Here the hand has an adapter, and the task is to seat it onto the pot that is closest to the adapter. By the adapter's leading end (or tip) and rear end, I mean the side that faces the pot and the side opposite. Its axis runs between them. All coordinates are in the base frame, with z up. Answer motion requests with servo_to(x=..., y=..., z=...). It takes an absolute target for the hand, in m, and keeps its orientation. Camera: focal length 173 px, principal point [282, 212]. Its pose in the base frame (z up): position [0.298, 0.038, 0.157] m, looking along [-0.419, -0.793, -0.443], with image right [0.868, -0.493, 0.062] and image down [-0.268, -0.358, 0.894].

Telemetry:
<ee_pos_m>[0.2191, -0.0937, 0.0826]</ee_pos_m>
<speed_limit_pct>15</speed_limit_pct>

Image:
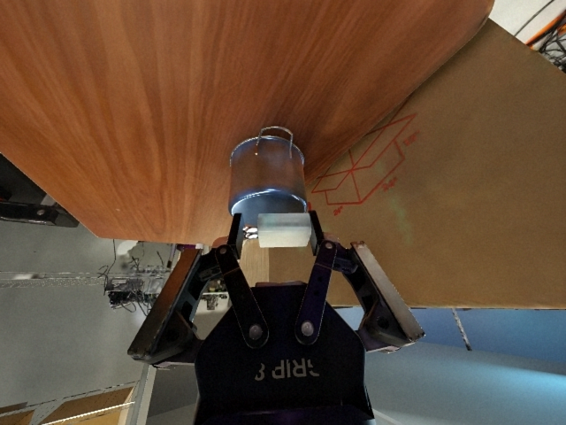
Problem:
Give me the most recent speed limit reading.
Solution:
15%
